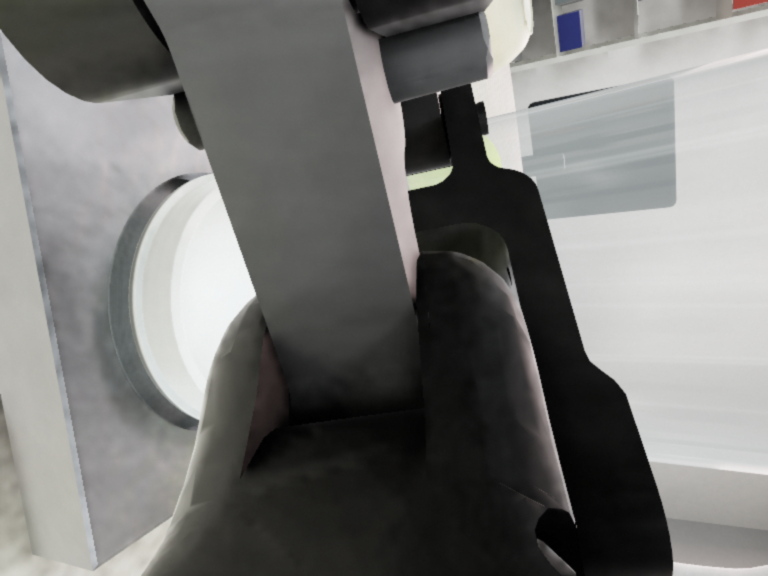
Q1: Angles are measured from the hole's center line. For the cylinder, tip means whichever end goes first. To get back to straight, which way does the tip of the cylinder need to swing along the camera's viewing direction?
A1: Toward the camera

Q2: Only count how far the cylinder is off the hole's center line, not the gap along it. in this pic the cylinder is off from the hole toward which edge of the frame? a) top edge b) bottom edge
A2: a

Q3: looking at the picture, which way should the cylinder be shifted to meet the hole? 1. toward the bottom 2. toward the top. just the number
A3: 1

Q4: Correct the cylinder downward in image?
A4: Yes
